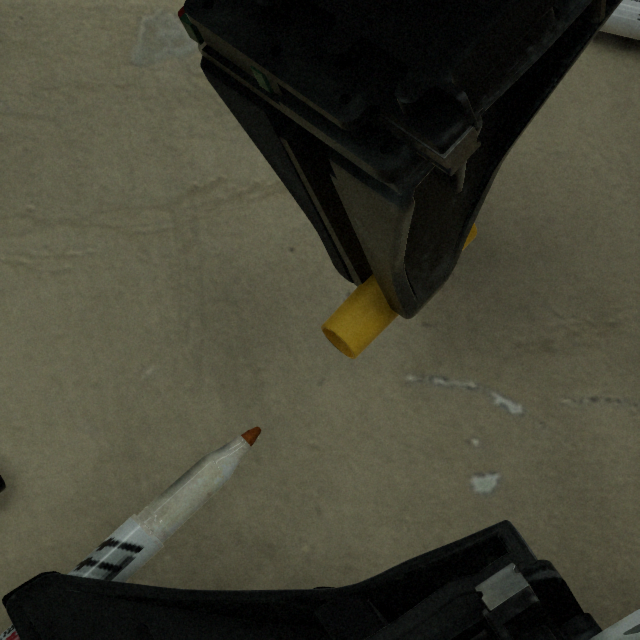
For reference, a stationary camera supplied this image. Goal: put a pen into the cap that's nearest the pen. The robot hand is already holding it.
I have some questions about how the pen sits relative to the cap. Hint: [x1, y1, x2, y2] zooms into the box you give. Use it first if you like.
[150, 260, 390, 500]
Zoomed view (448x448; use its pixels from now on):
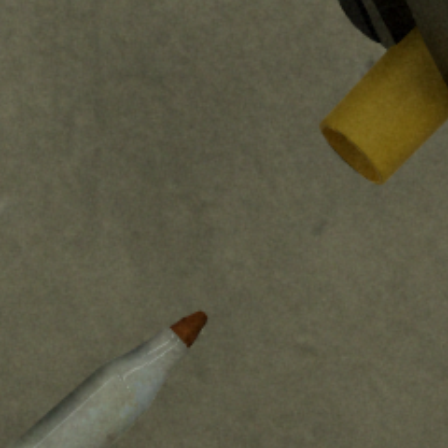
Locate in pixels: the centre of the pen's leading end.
(205, 313)
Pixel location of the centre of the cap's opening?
(351, 154)
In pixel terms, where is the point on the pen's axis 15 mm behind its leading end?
(113, 397)
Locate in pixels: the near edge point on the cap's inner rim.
(356, 148)
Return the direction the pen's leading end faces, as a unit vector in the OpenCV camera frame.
[0.73, -0.67, 0.16]
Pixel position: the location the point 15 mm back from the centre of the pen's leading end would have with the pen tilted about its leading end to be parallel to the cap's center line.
(119, 402)
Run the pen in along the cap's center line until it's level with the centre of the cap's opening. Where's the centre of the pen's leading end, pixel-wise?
(357, 154)
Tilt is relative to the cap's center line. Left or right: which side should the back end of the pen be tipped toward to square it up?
Right
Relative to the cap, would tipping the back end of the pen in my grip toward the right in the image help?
Yes
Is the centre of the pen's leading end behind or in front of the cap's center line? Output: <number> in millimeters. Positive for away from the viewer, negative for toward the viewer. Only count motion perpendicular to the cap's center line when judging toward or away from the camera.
-2.6
